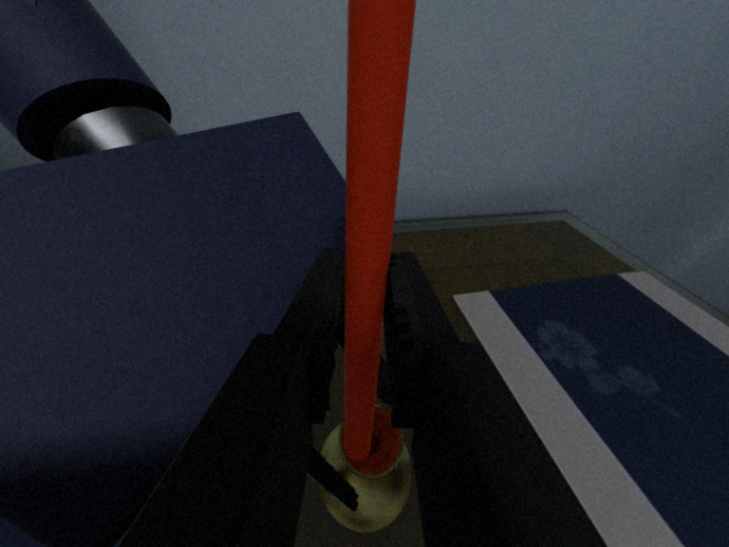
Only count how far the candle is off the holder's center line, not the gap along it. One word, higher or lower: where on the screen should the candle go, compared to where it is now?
higher
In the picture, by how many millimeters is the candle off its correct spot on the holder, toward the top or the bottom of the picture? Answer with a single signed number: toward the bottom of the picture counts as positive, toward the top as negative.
+10 mm
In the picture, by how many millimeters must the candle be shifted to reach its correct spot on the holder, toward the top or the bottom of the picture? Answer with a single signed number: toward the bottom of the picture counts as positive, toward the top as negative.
-10 mm
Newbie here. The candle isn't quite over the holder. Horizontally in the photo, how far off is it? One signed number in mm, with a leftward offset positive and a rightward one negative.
+8 mm
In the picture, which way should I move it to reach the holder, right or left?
right
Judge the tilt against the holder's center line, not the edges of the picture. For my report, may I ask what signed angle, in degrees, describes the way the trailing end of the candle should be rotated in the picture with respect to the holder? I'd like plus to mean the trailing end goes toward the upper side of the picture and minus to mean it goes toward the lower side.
-11°
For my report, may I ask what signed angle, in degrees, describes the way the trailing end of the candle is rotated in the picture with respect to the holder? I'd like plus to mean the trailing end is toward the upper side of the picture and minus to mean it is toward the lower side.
+11°
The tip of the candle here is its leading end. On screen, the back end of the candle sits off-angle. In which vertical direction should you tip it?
Down
